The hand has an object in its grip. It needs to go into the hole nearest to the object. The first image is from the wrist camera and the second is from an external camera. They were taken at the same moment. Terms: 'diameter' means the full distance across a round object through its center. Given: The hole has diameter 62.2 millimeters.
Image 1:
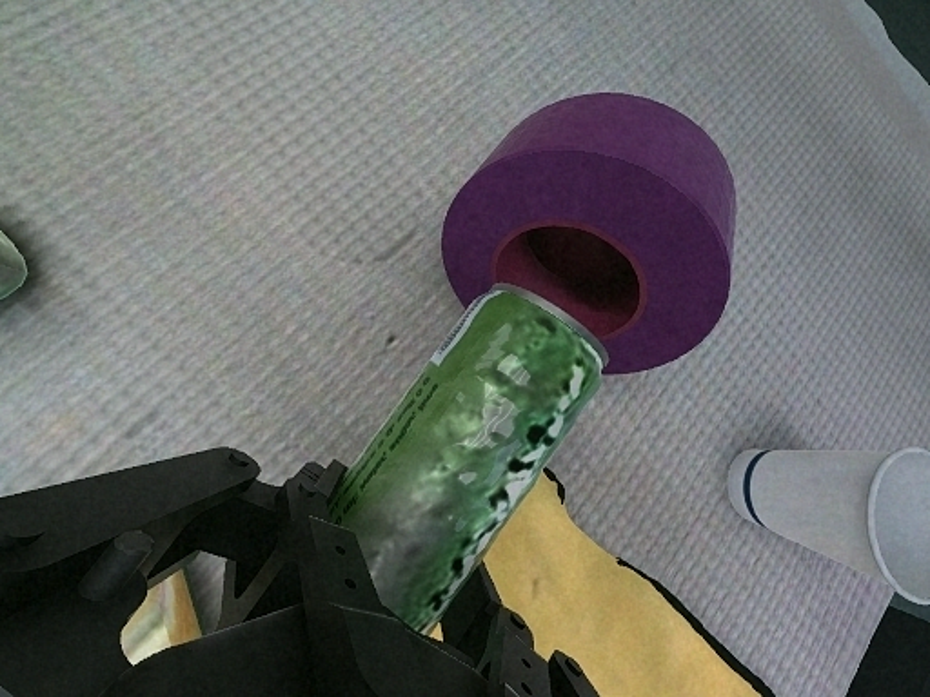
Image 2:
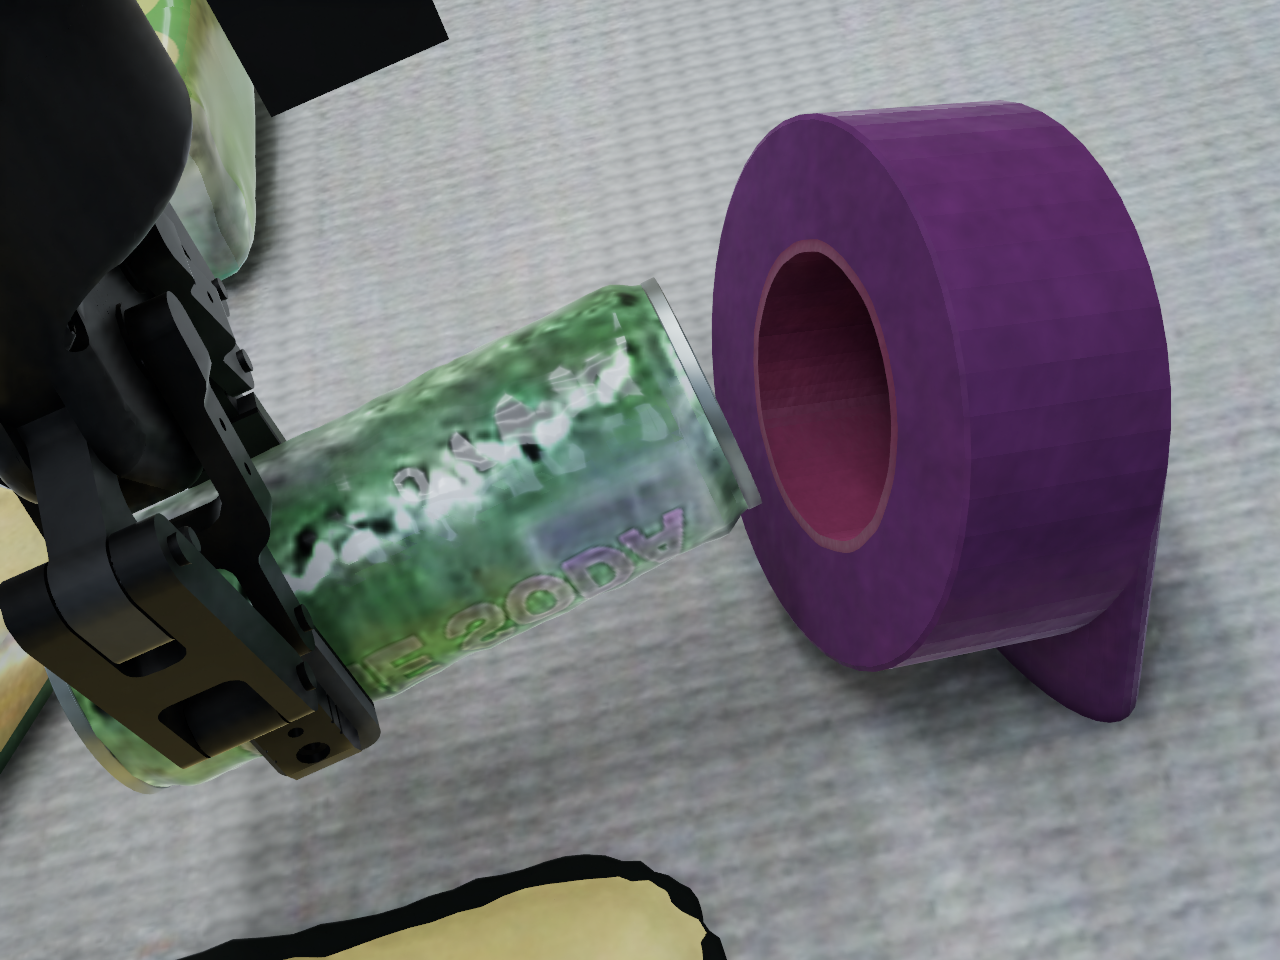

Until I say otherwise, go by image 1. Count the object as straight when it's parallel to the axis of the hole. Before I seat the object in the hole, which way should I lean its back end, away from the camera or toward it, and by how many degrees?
Toward the camera, by 25 degrees.

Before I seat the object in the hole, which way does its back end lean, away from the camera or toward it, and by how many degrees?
Away from the camera, by 25 degrees.

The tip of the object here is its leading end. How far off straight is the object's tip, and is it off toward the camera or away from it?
25°, toward the camera

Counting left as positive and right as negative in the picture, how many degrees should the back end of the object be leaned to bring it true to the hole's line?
-11°

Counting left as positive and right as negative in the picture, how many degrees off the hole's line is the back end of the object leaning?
11°

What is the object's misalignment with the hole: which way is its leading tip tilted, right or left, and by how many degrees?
Right, 11 degrees

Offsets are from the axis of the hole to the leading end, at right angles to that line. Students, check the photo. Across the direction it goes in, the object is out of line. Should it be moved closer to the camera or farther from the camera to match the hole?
Farther

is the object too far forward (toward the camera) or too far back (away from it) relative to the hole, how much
too far forward, 5.2 mm

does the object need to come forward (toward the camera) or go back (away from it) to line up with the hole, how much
back, 5.2 mm
